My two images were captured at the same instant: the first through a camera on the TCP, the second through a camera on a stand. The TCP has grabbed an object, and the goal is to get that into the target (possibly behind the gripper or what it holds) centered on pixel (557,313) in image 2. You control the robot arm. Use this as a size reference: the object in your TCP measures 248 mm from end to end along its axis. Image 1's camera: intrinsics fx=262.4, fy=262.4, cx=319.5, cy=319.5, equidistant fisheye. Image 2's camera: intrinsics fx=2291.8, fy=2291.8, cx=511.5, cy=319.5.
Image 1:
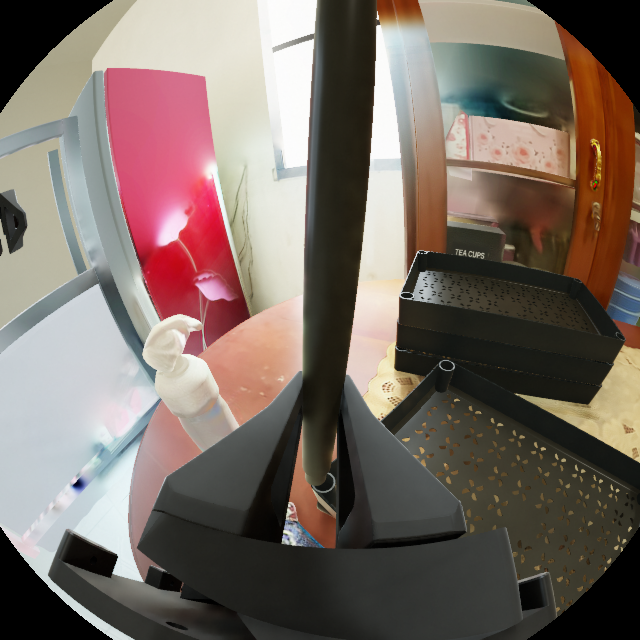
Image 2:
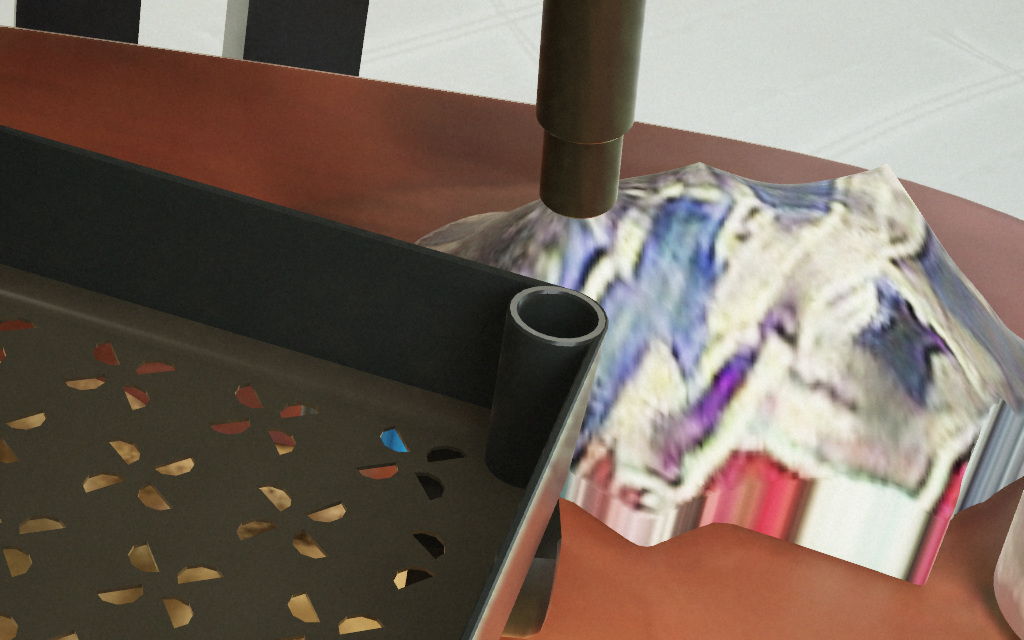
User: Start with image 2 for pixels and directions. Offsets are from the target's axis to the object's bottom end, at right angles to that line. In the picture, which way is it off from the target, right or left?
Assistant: left

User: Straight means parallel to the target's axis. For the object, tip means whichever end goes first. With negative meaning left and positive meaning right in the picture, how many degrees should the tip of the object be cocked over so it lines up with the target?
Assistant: -6°

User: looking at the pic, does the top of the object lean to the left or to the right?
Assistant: left

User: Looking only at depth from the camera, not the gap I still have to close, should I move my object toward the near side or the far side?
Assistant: Toward the near side.

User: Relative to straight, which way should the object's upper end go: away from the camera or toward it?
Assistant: Its upper end should go away from the camera.
